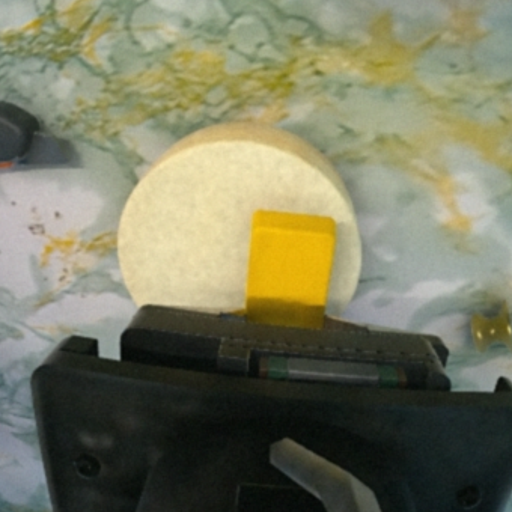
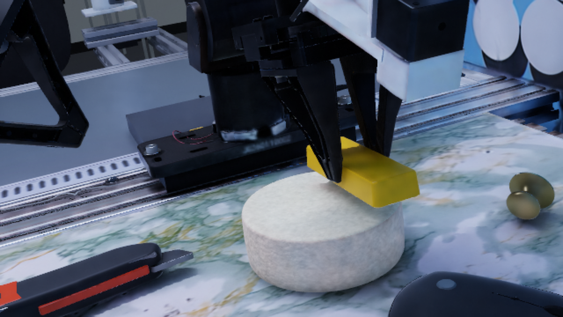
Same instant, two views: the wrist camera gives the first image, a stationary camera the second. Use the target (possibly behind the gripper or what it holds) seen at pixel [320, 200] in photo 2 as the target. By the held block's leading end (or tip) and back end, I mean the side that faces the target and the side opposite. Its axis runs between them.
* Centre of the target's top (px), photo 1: [236, 264]
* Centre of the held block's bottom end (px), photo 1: [281, 323]
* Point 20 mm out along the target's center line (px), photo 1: [230, 290]
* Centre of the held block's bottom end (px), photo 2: [358, 179]
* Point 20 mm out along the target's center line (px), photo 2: [316, 171]
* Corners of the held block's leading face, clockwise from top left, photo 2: [305, 166], [345, 155], [422, 195], [375, 210]
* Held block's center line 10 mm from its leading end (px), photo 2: [357, 164]
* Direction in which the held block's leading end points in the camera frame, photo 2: [0.14, 0.94, 0.31]
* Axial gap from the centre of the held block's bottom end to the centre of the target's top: 15 mm
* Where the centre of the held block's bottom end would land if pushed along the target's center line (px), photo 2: [360, 201]
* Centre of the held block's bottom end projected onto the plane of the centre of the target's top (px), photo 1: [282, 303]
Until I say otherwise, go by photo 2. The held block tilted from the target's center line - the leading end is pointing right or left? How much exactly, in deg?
1° right
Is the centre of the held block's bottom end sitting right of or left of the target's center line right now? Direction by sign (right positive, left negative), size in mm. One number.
25
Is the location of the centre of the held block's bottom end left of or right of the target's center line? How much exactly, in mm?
25 mm right
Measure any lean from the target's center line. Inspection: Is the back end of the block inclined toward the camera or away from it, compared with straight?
The back end is inclined 3° away from the camera.
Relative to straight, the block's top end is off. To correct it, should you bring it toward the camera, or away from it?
toward
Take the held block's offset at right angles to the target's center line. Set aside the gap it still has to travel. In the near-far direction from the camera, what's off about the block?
It's too near the camera.
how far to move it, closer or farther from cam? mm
farther, 6 mm
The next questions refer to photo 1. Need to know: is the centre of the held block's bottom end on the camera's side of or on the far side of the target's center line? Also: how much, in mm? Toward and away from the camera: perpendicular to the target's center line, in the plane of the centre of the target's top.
16 mm to the far side
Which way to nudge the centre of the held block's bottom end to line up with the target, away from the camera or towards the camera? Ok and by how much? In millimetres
16 mm towards
